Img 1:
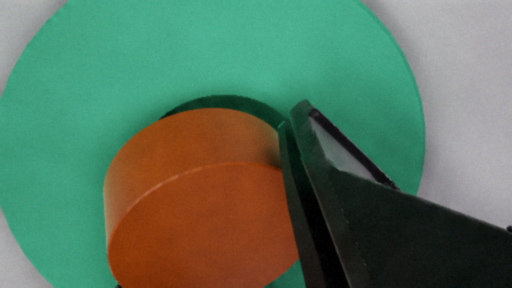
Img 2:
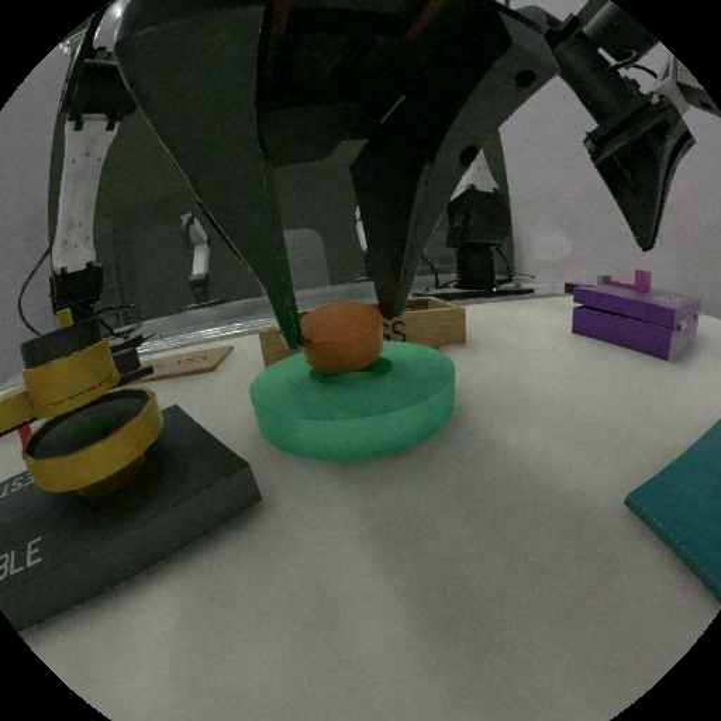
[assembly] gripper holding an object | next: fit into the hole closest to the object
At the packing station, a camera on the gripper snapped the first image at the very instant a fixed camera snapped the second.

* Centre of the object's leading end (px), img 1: (201, 184)
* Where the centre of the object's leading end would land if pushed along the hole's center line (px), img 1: (199, 167)
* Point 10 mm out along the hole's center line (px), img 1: (226, 203)
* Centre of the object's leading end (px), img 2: (343, 348)
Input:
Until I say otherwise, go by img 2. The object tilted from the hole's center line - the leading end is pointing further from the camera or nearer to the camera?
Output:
Further
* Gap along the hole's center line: 7.8 mm
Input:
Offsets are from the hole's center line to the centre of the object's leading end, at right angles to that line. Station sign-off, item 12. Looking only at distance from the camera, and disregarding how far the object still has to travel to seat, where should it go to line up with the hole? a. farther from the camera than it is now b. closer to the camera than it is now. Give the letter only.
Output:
b
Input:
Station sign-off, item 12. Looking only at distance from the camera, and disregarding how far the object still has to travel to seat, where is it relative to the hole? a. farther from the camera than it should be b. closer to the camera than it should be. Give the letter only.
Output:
a
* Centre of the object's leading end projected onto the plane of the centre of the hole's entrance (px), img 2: (345, 364)
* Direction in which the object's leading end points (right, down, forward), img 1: [-0.27, -0.61, 0.74]
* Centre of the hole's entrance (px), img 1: (222, 179)
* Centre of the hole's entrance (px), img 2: (350, 368)
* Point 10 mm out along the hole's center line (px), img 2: (348, 346)
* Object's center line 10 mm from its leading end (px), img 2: (340, 329)
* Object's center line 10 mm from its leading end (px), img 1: (211, 222)
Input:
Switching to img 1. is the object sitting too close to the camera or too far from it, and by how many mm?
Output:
too close to the camera, 3.6 mm
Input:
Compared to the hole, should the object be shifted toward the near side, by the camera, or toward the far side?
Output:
Toward the far side, 3.6 mm.
